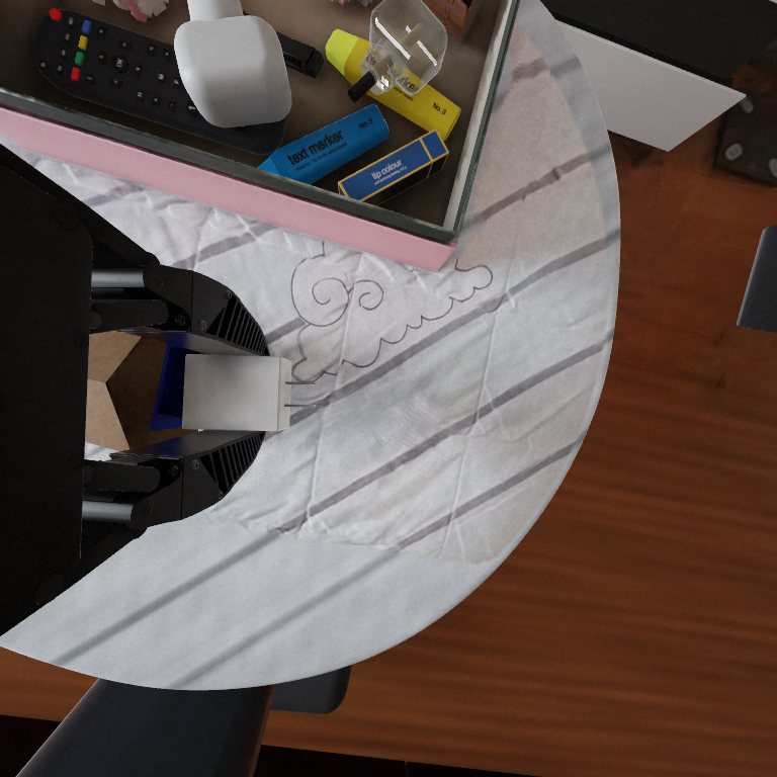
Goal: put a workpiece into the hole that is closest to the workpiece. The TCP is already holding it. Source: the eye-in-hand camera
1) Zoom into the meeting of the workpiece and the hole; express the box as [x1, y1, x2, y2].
[90, 240, 370, 520]
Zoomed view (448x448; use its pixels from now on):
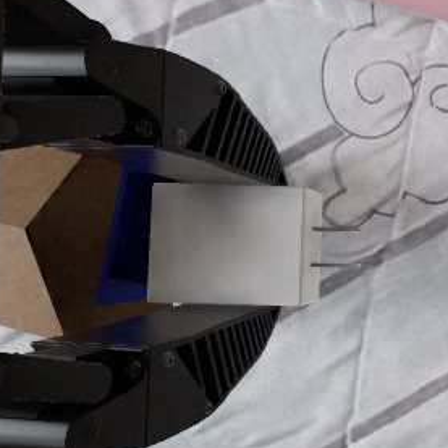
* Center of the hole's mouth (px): [142, 231]
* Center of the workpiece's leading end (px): [166, 243]
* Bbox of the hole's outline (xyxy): [104, 170, 176, 292]
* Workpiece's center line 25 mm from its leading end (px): [244, 245]
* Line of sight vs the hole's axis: 51°
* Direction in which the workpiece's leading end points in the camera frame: [-1.00, -0.02, -0.02]
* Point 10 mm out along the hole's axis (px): [170, 238]
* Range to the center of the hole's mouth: 20.2 cm
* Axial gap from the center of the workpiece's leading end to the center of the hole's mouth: 9 mm
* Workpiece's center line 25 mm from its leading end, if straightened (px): [237, 260]
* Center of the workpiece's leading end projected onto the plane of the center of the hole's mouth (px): [142, 237]

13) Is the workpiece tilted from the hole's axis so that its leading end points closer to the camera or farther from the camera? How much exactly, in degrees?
6° closer

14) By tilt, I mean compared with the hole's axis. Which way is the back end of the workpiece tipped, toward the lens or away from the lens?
Away from the lens

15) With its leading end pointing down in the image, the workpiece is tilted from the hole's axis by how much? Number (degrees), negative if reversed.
+12

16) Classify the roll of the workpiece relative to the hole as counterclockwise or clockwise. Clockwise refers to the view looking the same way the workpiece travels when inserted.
Clockwise
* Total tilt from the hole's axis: 14°
